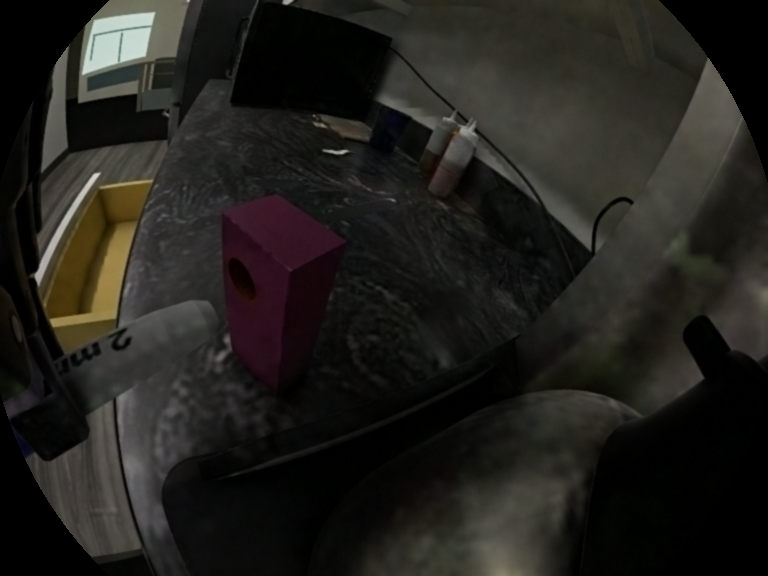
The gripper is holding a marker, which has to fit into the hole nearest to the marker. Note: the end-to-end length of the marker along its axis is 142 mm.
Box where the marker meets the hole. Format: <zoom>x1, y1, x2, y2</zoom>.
<zoom>30, 170, 300, 440</zoom>
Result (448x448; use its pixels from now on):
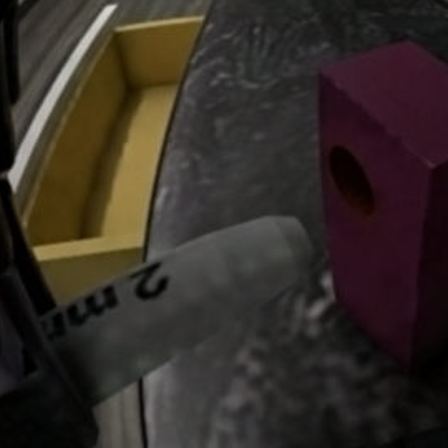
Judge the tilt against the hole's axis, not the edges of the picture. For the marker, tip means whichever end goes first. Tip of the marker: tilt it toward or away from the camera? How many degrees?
Toward, 4°
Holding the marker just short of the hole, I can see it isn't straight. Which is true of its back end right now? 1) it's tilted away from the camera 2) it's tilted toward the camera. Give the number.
2
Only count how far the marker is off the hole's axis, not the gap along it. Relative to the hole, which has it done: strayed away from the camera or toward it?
toward
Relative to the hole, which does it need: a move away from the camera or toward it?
away
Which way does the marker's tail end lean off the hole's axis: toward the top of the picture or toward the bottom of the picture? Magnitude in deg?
Up, 5°
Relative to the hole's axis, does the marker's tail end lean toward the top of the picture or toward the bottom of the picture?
Up
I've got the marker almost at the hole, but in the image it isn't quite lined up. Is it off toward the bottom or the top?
bottom
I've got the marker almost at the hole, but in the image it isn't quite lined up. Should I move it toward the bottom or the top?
top
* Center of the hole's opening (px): (350, 182)
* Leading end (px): (302, 238)
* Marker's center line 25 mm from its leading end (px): (207, 286)
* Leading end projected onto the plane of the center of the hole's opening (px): (379, 192)
